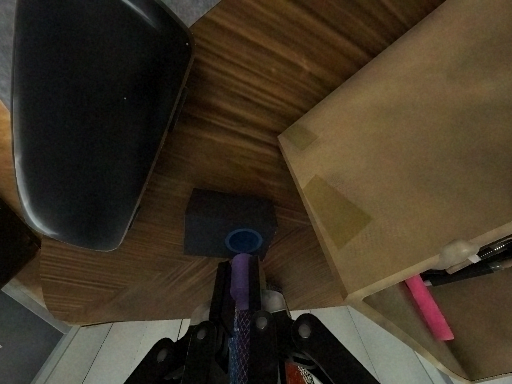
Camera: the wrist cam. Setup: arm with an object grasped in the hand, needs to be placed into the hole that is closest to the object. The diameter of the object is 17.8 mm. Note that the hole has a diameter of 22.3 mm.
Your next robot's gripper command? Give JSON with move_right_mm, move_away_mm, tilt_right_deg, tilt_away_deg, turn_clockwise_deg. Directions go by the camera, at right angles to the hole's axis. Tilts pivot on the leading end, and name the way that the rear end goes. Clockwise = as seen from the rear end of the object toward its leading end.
{"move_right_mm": 0.3, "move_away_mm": -10.6, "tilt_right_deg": 1, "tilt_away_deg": 3, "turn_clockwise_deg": 0}
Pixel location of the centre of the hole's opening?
x=243, y=241
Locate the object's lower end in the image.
x=243, y=260
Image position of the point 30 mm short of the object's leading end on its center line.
x=243, y=301
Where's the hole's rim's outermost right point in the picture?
x=258, y=241
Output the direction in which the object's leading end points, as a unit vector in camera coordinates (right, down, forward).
[-0.04, -0.54, 0.84]
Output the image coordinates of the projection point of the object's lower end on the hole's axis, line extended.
x=244, y=251
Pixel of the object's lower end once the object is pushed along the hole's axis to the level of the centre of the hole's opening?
x=243, y=250
